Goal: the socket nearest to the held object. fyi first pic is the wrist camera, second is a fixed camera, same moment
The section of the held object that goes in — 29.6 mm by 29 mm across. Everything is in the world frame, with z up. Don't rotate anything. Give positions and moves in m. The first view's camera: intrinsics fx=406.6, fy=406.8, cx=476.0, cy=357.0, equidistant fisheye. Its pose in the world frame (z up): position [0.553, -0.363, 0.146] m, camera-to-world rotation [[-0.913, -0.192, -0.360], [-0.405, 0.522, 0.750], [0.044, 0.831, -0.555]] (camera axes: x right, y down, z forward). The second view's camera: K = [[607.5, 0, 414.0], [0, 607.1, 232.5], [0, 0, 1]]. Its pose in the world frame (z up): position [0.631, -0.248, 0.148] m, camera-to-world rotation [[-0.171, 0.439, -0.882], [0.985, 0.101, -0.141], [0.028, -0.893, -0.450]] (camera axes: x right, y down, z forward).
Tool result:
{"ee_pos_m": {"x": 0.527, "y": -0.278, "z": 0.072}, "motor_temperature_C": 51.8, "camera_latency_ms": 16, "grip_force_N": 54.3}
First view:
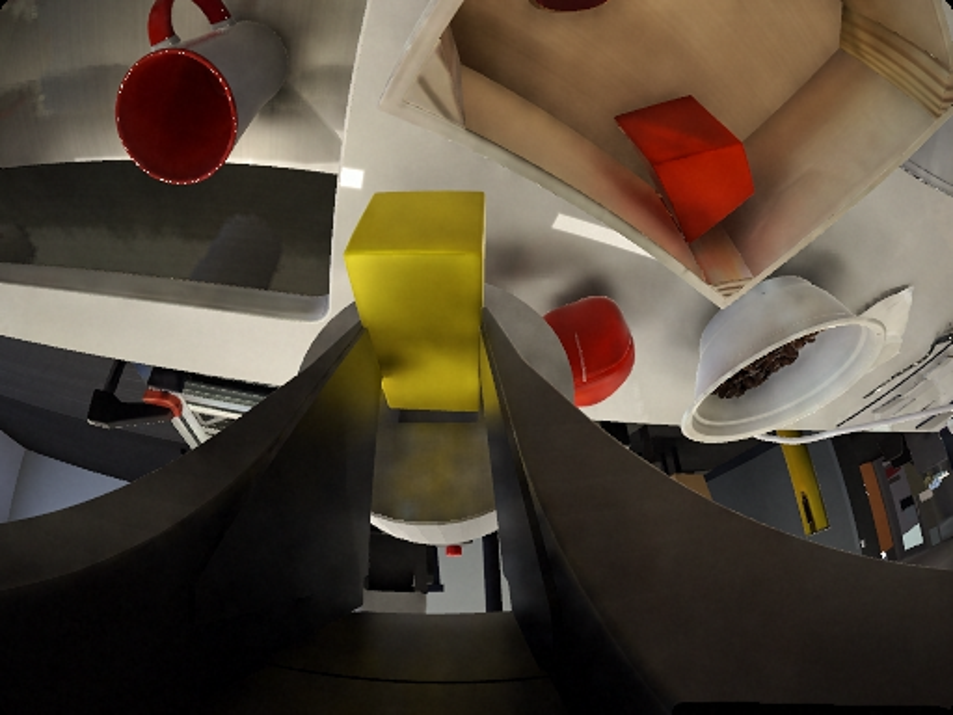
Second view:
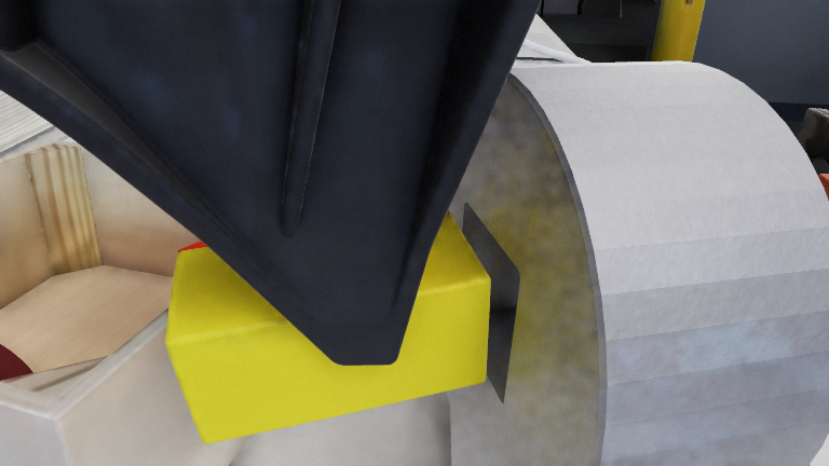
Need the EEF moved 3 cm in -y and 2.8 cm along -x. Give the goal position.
{"x": 0.499, "y": -0.308, "z": 0.072}
